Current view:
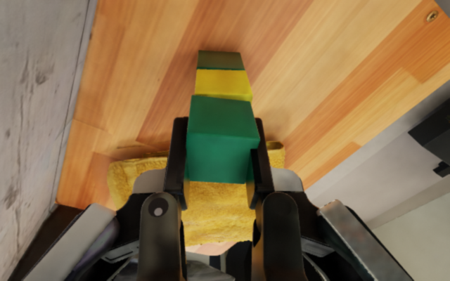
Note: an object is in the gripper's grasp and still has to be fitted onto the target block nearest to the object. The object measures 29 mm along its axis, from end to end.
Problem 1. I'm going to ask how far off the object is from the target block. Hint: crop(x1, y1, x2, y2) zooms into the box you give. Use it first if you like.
crop(150, 60, 300, 210)
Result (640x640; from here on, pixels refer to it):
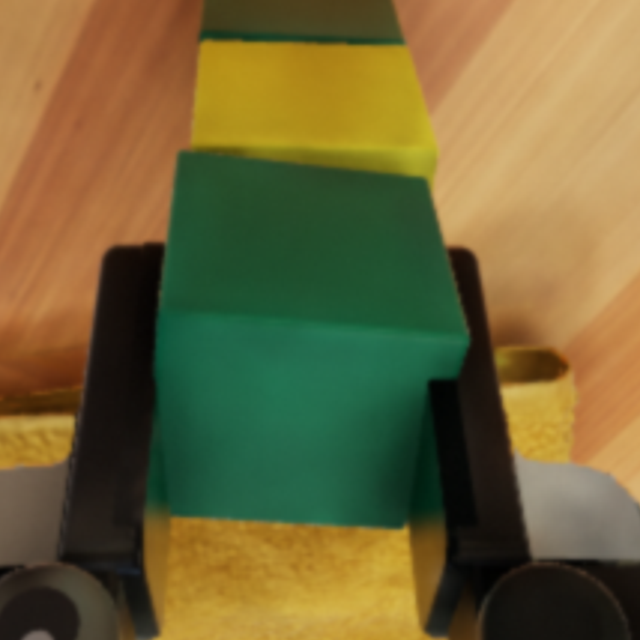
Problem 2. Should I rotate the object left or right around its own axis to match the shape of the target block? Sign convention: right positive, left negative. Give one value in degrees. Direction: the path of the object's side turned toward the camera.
-6.1
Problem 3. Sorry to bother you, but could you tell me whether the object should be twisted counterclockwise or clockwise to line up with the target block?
Counterclockwise
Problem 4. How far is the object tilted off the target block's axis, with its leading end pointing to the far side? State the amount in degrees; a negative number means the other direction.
+0.1
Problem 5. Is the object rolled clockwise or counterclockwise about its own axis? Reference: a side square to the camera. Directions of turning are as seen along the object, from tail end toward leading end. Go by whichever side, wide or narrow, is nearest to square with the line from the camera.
Clockwise
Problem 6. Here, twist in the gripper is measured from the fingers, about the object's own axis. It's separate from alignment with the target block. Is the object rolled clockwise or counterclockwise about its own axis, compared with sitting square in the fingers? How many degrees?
Clockwise, 6.7°
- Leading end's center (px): [287, 263]
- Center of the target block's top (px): [310, 249]
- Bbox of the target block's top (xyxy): [188, 143, 441, 338]
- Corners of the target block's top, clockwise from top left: [188, 143], [441, 148], [412, 338], [196, 337]
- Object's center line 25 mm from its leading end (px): [294, 405]
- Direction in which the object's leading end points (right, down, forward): [-0.05, -0.66, 0.75]
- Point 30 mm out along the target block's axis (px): [324, 420]
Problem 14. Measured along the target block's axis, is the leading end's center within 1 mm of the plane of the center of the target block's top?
No
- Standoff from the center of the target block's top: 2.7 mm
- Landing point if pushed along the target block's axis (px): [287, 251]
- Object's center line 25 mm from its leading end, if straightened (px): [295, 406]
